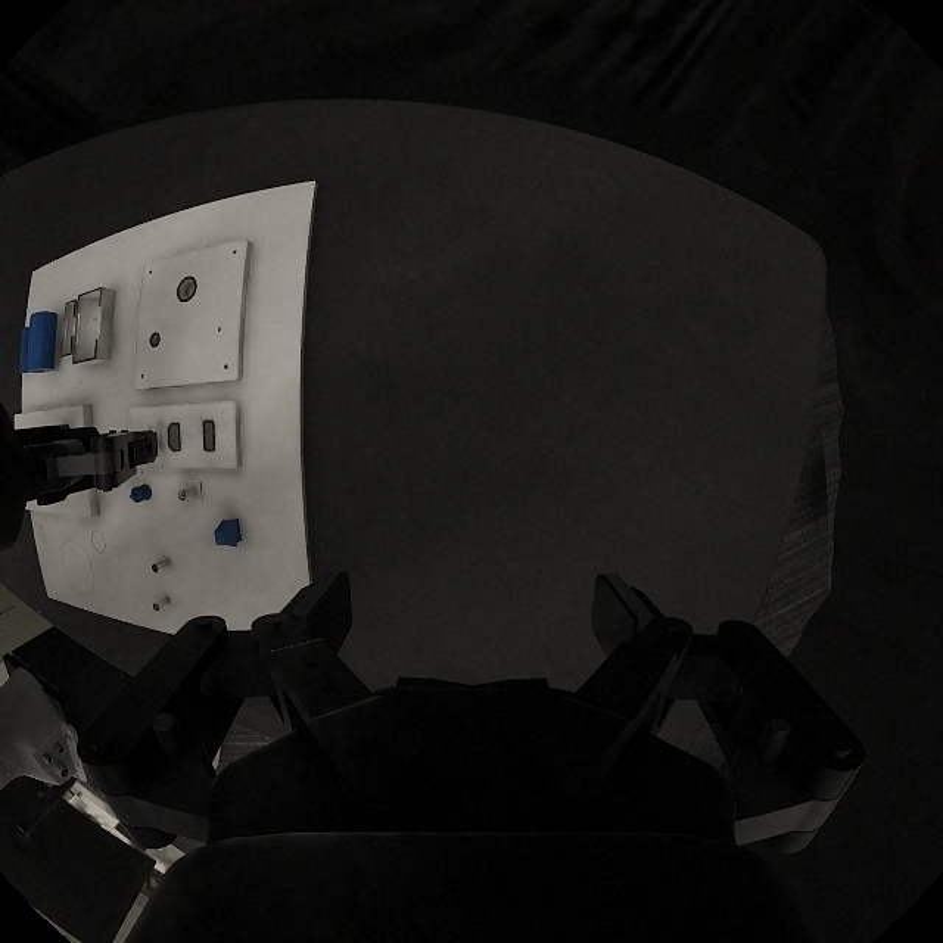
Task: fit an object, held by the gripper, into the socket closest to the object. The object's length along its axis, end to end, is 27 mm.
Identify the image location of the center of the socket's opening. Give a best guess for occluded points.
x=173, y=437
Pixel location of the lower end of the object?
x=153, y=444
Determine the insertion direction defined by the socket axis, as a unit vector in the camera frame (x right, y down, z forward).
[0.00, -0.14, 0.99]
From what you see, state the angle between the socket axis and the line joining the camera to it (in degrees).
40°
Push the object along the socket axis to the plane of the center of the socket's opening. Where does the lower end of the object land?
x=178, y=440
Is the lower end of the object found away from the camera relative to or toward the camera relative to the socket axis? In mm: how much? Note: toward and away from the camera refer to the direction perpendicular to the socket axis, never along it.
toward, 4.8 mm
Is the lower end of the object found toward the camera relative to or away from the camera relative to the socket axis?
toward
